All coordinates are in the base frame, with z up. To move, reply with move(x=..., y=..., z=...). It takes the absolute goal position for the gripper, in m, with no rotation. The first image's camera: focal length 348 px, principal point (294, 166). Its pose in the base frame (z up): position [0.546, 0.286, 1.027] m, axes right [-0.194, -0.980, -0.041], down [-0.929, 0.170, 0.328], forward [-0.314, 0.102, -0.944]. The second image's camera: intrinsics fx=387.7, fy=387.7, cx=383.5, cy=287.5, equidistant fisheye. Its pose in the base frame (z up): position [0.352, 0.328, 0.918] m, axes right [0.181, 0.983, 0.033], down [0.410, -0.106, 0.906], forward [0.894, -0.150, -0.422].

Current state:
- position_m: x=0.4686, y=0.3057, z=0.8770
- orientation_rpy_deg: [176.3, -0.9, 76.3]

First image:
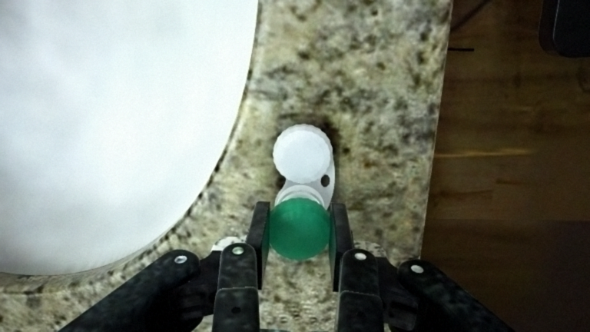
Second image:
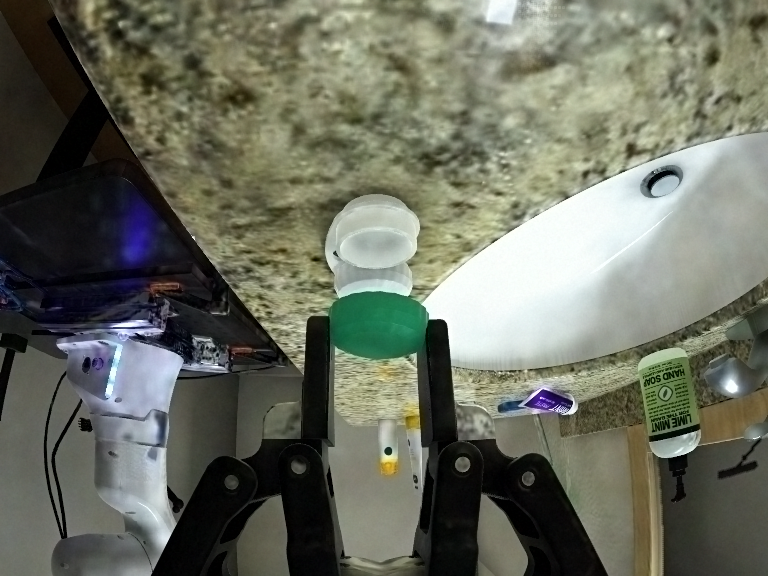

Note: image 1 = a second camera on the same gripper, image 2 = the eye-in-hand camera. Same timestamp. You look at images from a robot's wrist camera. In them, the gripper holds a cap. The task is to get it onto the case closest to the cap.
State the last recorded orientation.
[176.3, -0.9, 76.3]
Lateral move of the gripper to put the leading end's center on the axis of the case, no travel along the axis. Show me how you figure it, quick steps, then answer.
Now at x=0.4686, y=0.3057, z=0.8770
Move by x=-0.0040, y=0.0006, z=0.0000
x: 0.4686 - 0.0040 = 0.4646
y: 0.3057 + 0.0006 = 0.3063
z: 0.8770 + 0.0000 = 0.8770
Final answer: move(x=0.4646, y=0.3063, z=0.8770)
